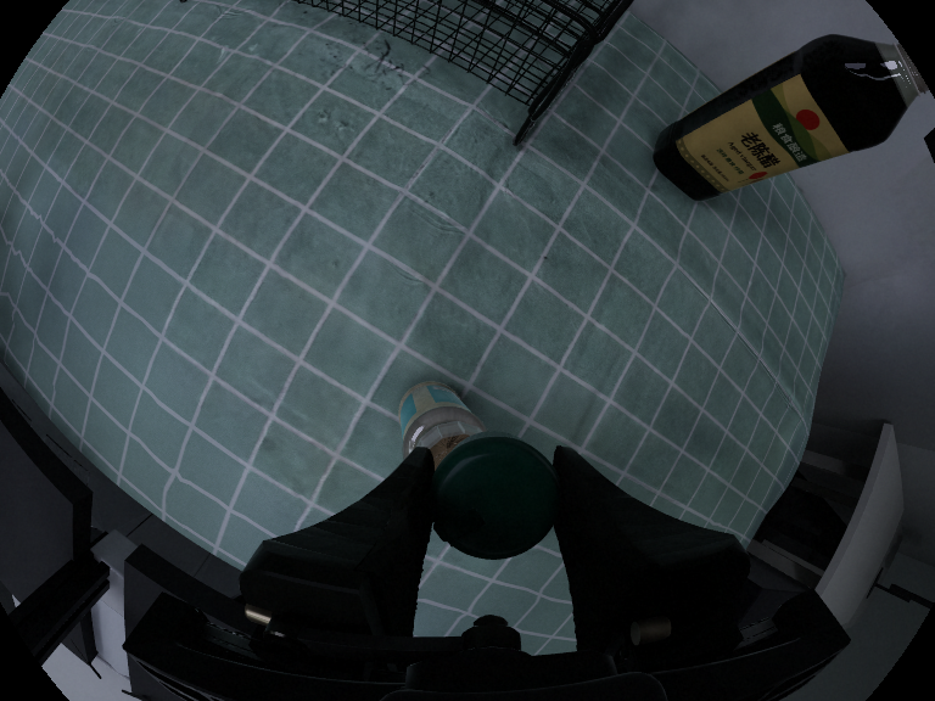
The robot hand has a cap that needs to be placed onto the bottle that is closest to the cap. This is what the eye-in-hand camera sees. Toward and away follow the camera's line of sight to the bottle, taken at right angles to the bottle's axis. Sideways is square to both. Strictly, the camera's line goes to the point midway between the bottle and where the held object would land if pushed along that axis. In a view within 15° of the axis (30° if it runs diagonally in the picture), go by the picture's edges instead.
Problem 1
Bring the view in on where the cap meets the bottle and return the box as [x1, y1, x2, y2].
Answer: [360, 330, 600, 570]
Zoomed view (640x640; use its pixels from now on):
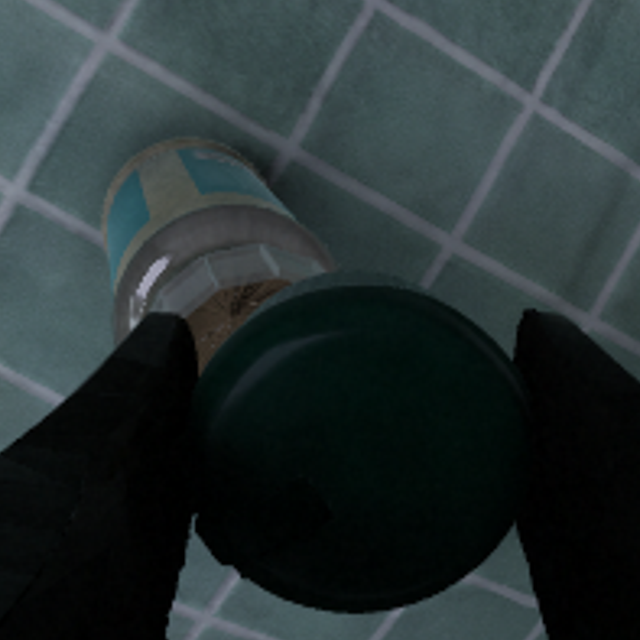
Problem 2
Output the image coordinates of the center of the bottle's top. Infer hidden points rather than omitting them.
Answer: (266, 383)
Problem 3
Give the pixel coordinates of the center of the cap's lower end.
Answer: (353, 399)
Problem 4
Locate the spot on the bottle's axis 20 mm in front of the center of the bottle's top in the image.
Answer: (299, 451)
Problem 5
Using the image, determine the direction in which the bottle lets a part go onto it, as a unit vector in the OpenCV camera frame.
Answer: [-0.20, -0.06, 0.98]
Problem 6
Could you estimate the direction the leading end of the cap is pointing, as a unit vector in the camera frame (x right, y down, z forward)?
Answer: [0.07, 0.03, 1.00]
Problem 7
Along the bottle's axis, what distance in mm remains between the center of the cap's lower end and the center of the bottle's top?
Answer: 8.1 mm
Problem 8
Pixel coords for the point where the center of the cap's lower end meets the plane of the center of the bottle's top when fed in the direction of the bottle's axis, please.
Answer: (337, 375)
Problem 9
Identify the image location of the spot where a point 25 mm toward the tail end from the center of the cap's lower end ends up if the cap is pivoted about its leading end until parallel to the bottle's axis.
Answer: (419, 494)
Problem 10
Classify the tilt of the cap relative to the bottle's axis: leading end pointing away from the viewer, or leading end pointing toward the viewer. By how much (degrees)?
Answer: Away, 12.0 degrees
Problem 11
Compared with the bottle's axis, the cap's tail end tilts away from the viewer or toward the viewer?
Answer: Toward
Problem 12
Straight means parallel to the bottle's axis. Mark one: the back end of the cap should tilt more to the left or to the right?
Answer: right
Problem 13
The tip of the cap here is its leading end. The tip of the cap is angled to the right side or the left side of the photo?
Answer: It is angled to the right side.
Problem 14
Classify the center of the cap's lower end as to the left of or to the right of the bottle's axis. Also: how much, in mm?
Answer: Right, 8.5 mm
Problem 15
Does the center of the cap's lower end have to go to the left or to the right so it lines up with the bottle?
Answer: Left
